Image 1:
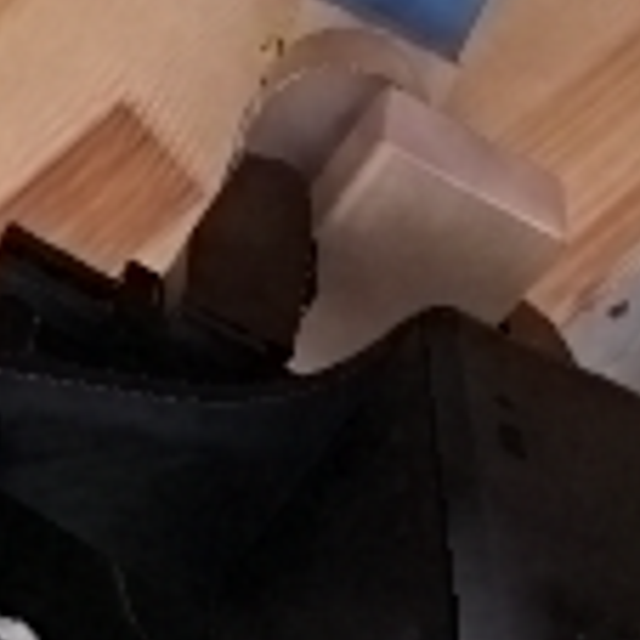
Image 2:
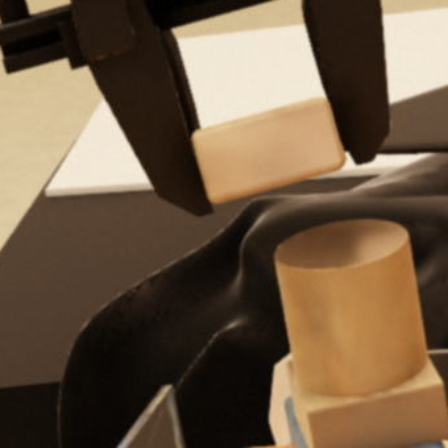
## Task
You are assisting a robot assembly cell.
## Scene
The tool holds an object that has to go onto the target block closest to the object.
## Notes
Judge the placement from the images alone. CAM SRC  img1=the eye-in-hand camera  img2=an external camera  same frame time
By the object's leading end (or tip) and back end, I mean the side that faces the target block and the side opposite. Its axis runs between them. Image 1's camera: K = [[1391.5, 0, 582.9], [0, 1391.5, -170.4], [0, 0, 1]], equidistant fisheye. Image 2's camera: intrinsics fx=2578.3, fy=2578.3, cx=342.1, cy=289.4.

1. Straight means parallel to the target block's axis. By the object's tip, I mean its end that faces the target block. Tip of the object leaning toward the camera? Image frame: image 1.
Yes
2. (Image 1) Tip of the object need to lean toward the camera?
No
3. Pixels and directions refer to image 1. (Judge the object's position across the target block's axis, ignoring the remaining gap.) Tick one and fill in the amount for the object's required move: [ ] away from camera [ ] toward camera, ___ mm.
Toward camera, 13.3 mm
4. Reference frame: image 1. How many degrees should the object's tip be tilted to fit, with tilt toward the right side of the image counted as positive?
-3.0°
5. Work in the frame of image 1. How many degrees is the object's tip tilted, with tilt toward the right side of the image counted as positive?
3.0°
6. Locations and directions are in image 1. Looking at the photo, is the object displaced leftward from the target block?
No
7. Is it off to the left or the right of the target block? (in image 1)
right
